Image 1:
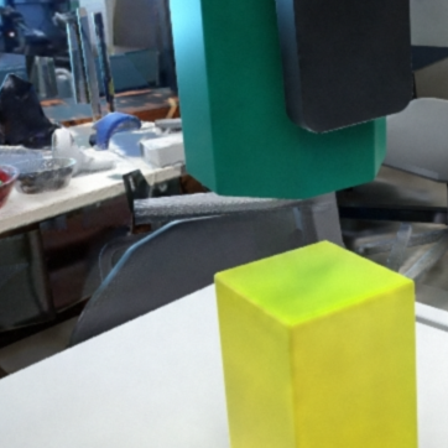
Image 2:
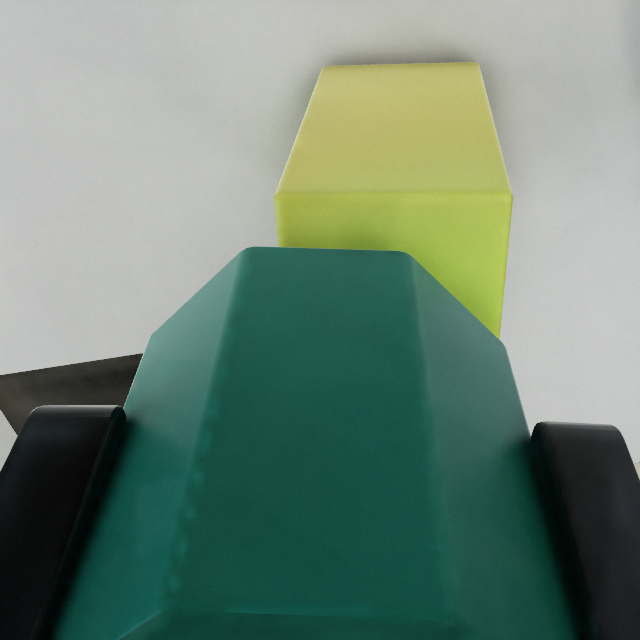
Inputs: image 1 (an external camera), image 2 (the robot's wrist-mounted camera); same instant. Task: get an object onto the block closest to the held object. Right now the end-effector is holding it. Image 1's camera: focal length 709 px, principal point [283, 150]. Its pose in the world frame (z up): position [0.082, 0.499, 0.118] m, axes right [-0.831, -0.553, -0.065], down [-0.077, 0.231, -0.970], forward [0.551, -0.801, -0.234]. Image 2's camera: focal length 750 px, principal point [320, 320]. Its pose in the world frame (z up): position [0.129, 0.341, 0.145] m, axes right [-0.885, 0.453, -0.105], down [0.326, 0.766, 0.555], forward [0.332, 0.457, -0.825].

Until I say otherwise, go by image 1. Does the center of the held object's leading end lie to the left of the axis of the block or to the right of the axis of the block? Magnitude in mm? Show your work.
Leading end at [288, 164], block at [310, 275]
Gap along the axis ≈ 21.7 mm
Pushed straight on, it lands at [295, 265]
Its miss has a component of 14.8 px to the left
Scale that way ≈ 4.92 px/mm
Offset = 14.8 / 4.92 = 3.0 mm
Final answer: Left, 3.0 mm
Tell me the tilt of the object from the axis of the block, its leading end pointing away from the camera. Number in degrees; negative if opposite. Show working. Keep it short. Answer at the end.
If it were straight, the object would be seen about 75° from end-on
It's seen about 71° from end-on
Its back end leans 75 - 71 = 4° nearer to the camera, so its leading end points further from the camera
Final answer: +4
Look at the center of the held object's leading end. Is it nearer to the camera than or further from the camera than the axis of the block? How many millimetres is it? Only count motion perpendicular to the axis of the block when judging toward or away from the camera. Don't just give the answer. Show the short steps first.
Image 1: leading end at [288, 164], block at [310, 275]
Image 2: leading end at [328, 396], block at [391, 295]
Let g be the gap along the axis, d the offset away from image 1's camera, and s the offset to the right in image 1
s ≈ -3.0 mm
In image 1 it looks 22.1 mm out along the axis: 0.92 g + 0.4 d = 22.1
In image 2 it looks -6.3 mm across the axis (right is positive): -0.87 d + 0.5 s = -6.3
Solving: g = 21.6 mm, d = 5.5 mm
Final answer: Further, 5.5 mm
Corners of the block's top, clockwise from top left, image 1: [211, 272], [326, 238], [417, 279], [289, 326]
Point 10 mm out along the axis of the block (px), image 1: [307, 228]
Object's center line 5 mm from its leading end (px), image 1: [287, 140]
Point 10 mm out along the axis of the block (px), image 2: [388, 339]
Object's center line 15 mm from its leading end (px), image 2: [324, 501]
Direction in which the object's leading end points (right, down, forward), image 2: [0.03, -0.58, 0.82]
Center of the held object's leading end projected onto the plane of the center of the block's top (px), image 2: [343, 292]
